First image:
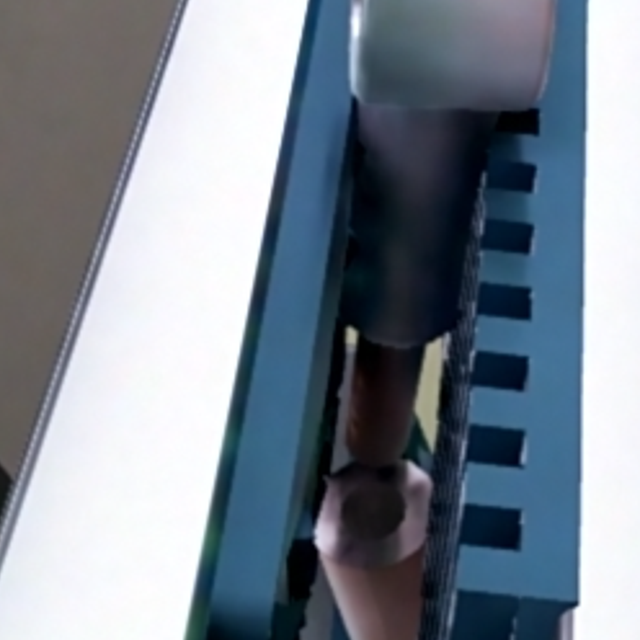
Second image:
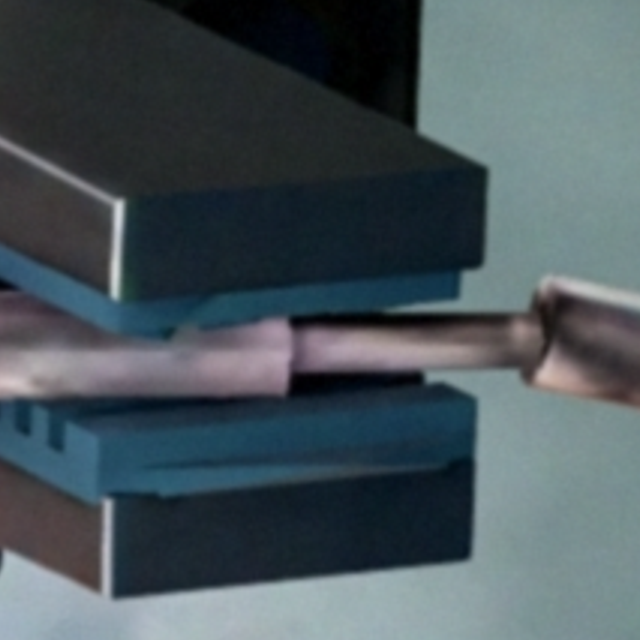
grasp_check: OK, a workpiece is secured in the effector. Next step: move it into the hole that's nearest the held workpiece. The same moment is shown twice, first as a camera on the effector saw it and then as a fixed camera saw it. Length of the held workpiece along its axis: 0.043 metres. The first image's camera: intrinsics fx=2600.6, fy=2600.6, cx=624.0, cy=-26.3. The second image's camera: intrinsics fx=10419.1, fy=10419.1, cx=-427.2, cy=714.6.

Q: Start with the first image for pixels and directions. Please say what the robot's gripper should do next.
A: Tilt the workpiece's rear end 10° to the left and 4° away from the viewer, pivoting on its leading end. Move the workpiece 0.9 mm to the left and 3.5 mm toward the viewer. Then push it straight in.
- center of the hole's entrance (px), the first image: [373, 512]
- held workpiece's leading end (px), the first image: [375, 441]
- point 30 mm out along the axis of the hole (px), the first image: [286, 156]
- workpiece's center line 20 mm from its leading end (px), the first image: [410, 224]
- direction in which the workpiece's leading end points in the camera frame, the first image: [-0.15, 0.62, 0.77]
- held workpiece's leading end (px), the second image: [542, 340]
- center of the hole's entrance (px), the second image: [540, 329]
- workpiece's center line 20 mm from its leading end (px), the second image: [190, 343]
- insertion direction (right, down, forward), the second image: [0.97, 0.17, 0.14]
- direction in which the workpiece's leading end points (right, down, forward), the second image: [1.00, -0.01, 0.08]
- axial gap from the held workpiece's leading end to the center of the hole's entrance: 0.6 mm
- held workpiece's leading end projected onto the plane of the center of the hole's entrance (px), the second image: [553, 342]
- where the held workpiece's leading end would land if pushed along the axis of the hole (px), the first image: [377, 447]

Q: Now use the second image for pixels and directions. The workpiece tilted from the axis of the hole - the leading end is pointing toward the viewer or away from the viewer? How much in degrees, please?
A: toward, 3°

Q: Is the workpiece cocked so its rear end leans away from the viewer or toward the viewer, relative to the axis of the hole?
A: away
